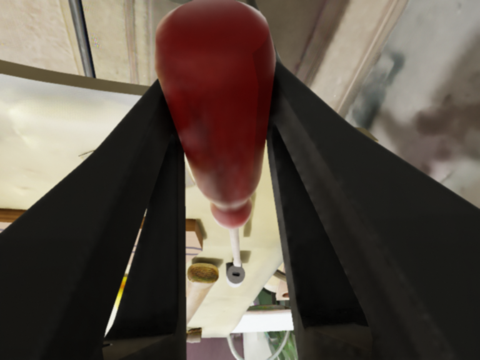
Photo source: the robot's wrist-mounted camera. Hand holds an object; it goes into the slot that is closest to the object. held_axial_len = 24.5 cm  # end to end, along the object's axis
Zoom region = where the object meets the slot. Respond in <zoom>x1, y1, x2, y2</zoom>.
<zoom>210, 230, 310, 330</zoom>
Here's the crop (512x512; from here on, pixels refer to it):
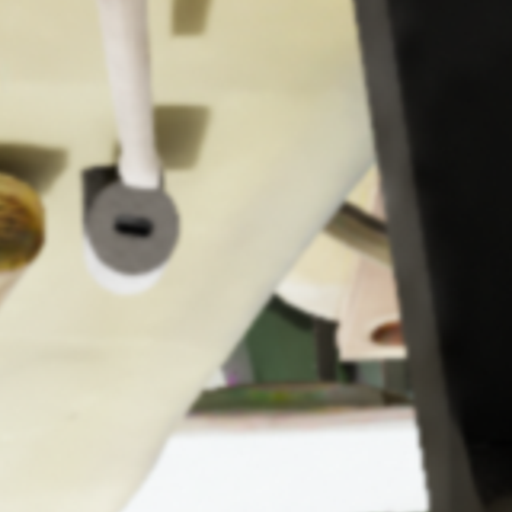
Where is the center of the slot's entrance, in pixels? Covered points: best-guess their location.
[133, 225]
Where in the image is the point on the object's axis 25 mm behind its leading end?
[139, 159]
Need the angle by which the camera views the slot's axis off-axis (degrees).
9.9
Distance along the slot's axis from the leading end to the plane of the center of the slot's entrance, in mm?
Hard to tell when looking along the axis: probably 21 to 52 mm. A look from the side would settle it.
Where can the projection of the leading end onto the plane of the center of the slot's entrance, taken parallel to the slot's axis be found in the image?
[133, 212]
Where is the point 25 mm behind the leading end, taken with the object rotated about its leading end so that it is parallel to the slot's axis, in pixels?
[149, 156]
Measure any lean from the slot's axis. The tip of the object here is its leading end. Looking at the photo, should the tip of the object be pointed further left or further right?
It should be pointed further left.
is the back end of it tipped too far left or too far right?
left
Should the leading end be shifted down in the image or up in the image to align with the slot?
down
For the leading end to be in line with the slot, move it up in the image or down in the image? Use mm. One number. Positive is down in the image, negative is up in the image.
+2.7
